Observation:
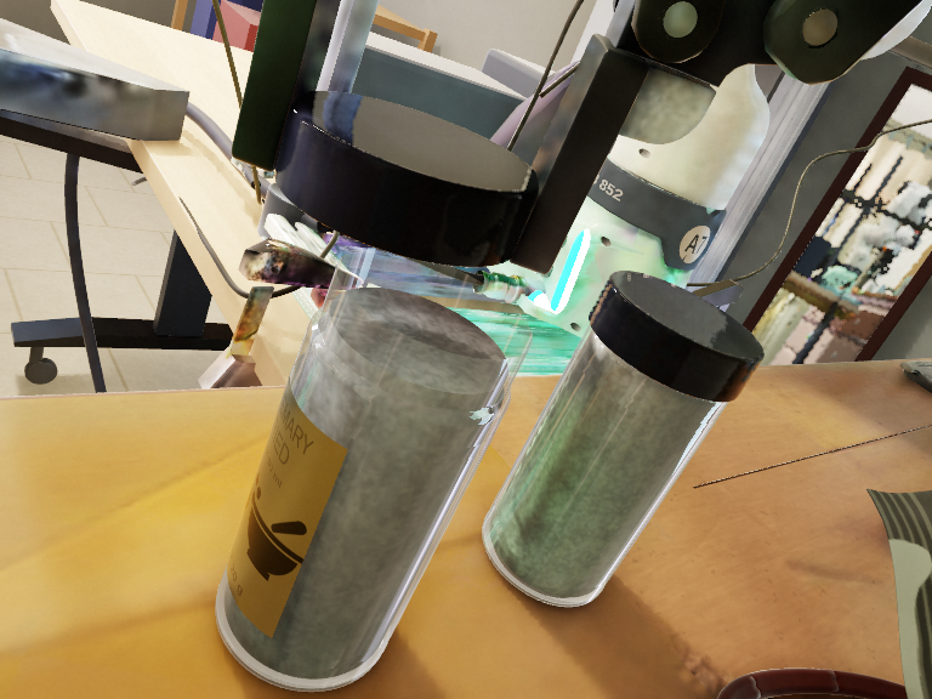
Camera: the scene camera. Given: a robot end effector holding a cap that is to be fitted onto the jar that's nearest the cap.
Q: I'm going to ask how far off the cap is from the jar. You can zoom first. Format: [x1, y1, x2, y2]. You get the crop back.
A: [190, 0, 670, 480]
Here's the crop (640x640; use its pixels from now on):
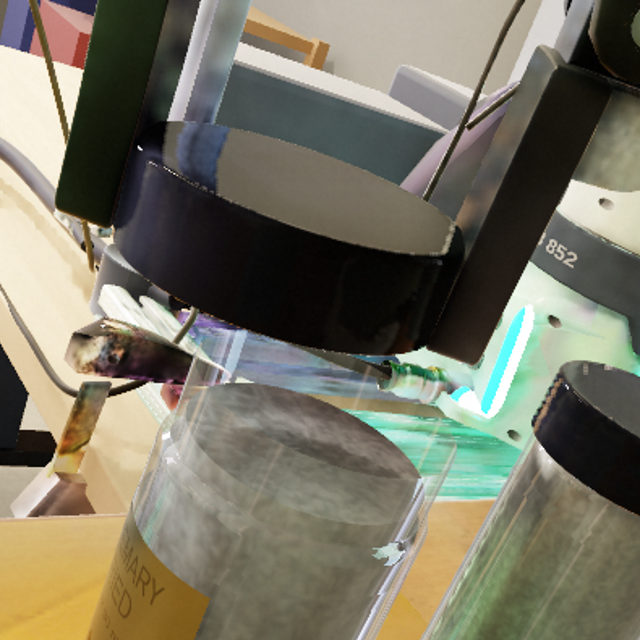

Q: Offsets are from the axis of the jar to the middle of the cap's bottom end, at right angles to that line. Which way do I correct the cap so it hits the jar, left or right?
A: right

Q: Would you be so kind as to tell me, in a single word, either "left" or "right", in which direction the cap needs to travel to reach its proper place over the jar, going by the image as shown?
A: right

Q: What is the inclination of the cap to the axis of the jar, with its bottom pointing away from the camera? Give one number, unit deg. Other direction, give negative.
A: +2

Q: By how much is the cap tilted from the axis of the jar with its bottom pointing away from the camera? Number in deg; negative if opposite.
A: +2

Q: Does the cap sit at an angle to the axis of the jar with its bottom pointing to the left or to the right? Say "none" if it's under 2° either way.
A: right

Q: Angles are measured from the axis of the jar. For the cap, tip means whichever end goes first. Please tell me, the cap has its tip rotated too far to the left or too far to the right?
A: Too far to the right.

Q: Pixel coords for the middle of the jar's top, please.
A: (309, 448)

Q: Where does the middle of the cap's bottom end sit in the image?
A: (280, 276)

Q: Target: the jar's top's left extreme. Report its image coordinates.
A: (188, 400)

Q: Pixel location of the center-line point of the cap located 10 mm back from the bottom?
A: (301, 205)

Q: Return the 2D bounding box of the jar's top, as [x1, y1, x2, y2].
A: [185, 382, 423, 525]

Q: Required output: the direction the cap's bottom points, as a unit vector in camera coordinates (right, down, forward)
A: [-0.32, 0.83, 0.46]

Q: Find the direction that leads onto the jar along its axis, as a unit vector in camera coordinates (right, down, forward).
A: [-0.38, 0.82, 0.43]

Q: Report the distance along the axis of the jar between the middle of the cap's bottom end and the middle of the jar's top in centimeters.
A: 2.18 cm

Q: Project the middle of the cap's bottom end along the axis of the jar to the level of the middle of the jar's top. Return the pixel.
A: (228, 413)
